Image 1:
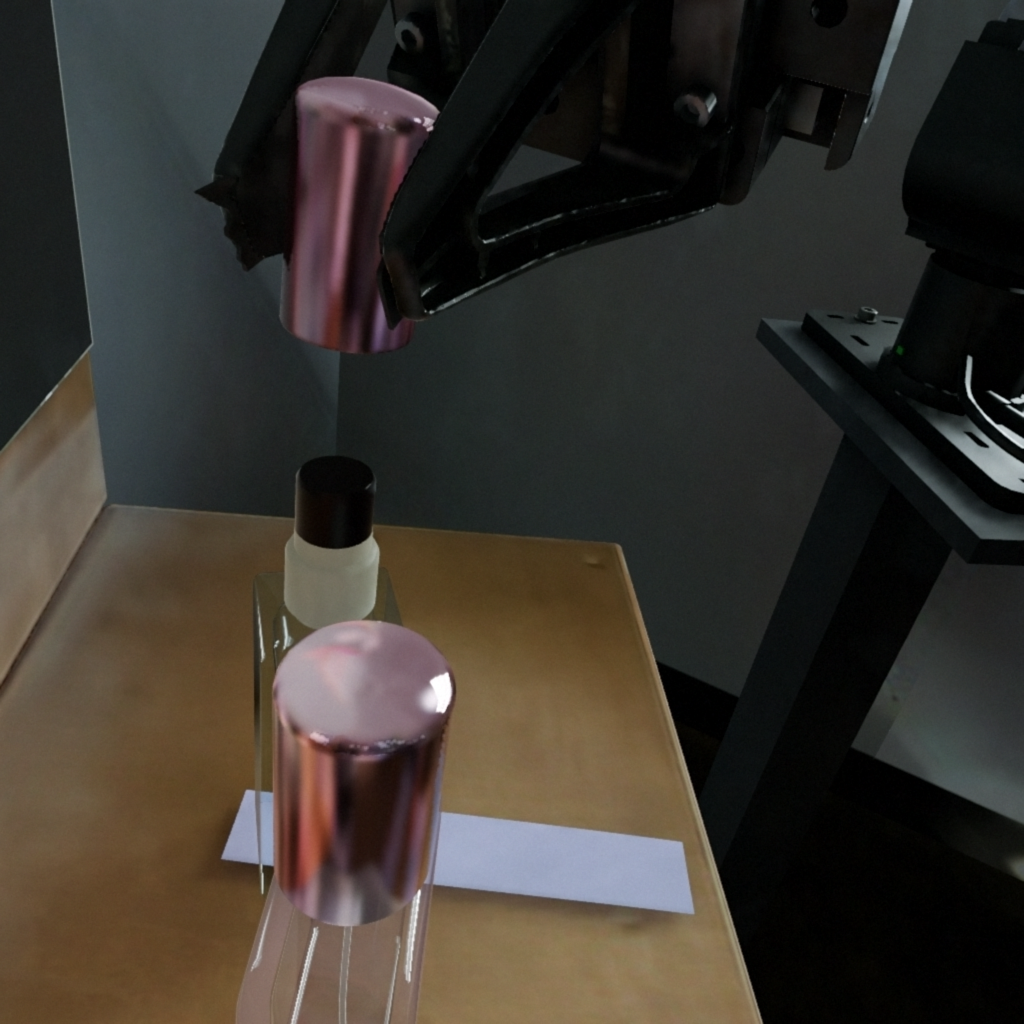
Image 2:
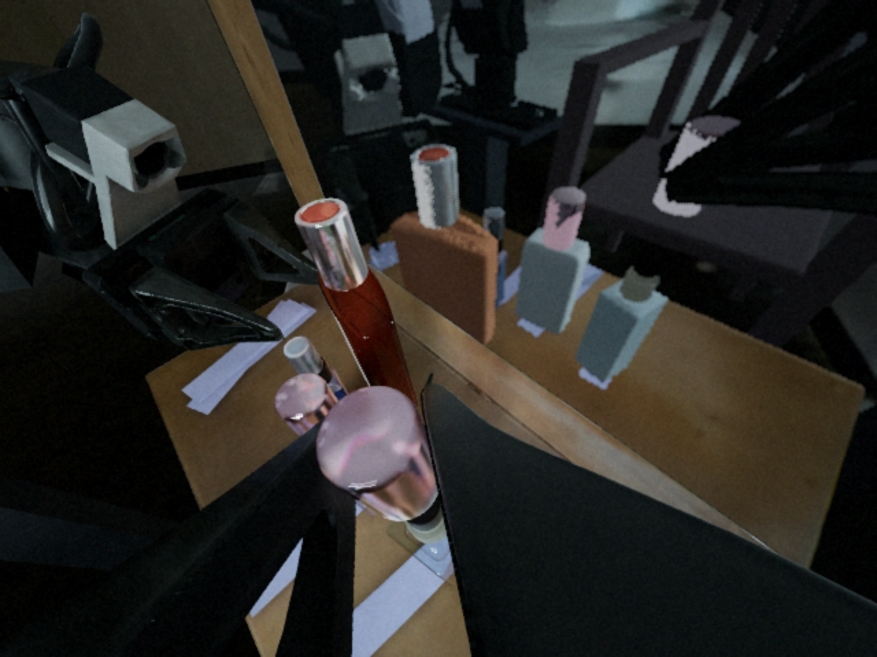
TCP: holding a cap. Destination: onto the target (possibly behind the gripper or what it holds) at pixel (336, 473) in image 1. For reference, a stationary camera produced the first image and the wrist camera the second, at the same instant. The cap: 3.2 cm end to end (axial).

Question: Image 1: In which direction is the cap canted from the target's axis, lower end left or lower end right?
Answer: left

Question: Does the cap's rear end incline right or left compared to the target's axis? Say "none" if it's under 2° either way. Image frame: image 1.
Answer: right

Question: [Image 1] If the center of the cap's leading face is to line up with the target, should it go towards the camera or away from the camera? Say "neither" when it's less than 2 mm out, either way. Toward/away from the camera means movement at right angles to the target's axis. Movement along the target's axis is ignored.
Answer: neither

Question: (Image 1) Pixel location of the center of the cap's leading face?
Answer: (347, 325)

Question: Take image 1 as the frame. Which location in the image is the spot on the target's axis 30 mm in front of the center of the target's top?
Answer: (345, 292)

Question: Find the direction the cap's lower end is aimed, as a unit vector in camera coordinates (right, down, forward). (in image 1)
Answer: [-0.20, 0.82, 0.53]

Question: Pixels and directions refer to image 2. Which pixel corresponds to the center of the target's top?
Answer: (420, 501)

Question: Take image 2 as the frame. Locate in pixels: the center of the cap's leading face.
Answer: (403, 476)

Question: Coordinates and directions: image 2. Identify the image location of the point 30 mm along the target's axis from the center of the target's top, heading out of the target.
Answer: (403, 470)

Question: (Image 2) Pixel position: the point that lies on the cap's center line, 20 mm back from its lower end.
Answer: (382, 450)

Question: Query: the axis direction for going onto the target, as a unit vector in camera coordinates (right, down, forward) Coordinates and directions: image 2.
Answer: [0.09, 0.64, 0.77]

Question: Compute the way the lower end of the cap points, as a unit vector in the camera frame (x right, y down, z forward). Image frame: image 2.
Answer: [0.13, 0.61, 0.78]

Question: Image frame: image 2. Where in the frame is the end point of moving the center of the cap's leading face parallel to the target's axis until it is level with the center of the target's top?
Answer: (417, 501)

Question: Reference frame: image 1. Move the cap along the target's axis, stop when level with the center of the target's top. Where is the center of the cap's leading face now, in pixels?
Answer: (340, 476)
